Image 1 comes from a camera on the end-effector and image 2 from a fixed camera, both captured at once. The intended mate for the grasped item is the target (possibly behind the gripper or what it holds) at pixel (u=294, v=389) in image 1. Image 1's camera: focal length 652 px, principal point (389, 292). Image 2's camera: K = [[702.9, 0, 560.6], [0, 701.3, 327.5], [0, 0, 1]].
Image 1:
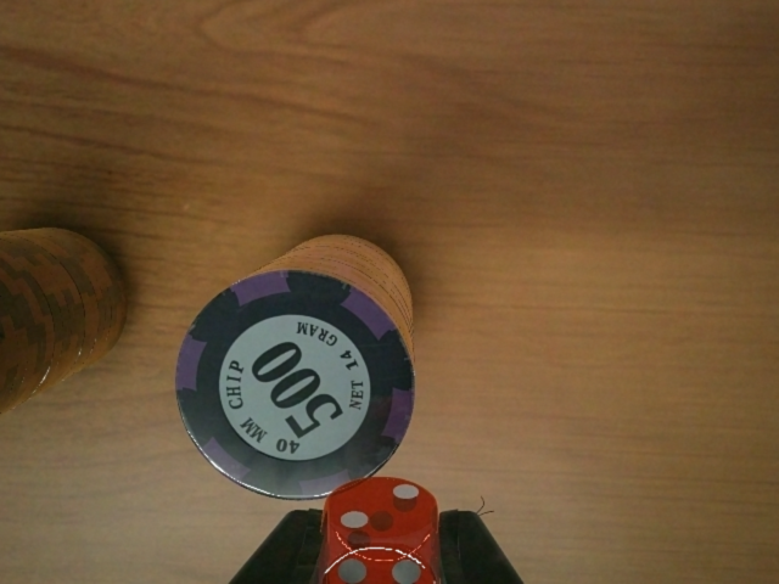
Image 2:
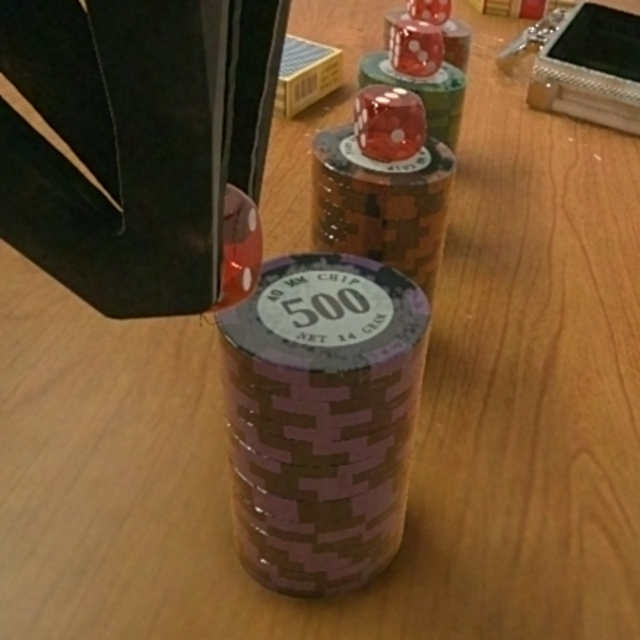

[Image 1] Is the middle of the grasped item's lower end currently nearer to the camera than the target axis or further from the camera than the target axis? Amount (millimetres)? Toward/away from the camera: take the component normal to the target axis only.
13.0 mm further
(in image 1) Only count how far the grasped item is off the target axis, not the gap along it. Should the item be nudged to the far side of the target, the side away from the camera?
No
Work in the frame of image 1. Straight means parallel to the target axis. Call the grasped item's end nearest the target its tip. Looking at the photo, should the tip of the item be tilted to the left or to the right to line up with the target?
To the right.
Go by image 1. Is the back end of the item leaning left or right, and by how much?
Right, 2°
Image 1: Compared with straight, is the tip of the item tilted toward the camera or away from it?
The tip is tilted 5° toward the camera.
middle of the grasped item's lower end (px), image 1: (381, 521)
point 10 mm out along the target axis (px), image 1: (283, 409)
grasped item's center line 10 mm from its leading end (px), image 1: (380, 564)
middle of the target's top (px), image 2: (327, 305)
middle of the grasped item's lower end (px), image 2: (206, 287)
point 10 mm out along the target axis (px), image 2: (328, 262)
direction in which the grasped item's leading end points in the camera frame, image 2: [-0.12, 0.79, 0.60]
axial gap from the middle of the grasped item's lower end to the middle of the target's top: 11.7 mm
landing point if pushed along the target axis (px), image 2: (211, 342)
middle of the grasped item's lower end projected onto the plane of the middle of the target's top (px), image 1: (383, 485)
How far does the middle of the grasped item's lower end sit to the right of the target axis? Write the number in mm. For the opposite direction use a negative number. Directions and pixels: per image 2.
-19.9
